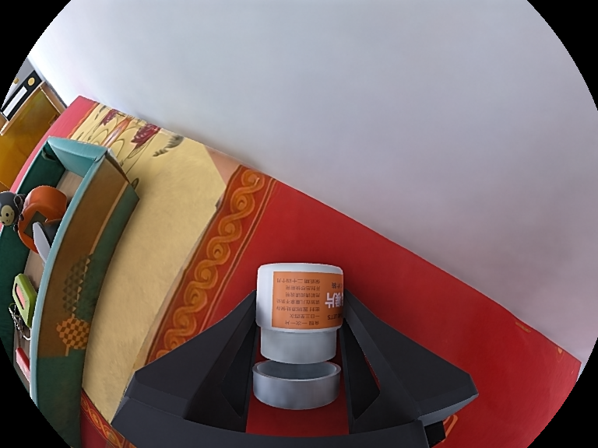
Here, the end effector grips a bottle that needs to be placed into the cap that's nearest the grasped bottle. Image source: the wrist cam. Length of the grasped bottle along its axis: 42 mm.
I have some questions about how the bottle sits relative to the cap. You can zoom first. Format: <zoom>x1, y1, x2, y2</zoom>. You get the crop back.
<zoom>190, 240, 370, 420</zoom>
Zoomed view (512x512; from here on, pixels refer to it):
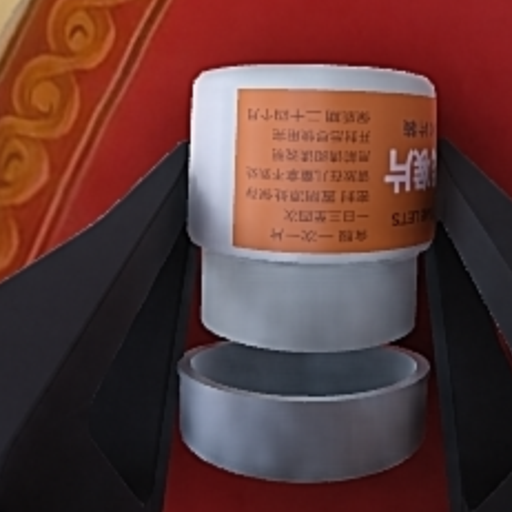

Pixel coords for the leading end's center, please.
x=308, y=319

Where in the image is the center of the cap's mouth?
x=303, y=363

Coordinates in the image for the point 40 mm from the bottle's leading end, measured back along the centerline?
x=314, y=90

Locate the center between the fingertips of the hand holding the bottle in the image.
x=311, y=168

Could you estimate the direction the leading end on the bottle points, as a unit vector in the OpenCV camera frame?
[-0.03, 0.95, -0.30]

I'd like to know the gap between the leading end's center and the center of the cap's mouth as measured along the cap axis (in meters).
0.0080 m

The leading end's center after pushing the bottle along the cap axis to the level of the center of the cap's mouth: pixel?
x=307, y=362

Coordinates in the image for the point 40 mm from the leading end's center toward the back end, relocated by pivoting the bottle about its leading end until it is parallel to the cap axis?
x=311, y=92

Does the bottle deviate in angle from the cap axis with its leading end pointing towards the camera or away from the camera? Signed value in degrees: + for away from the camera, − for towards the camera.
4
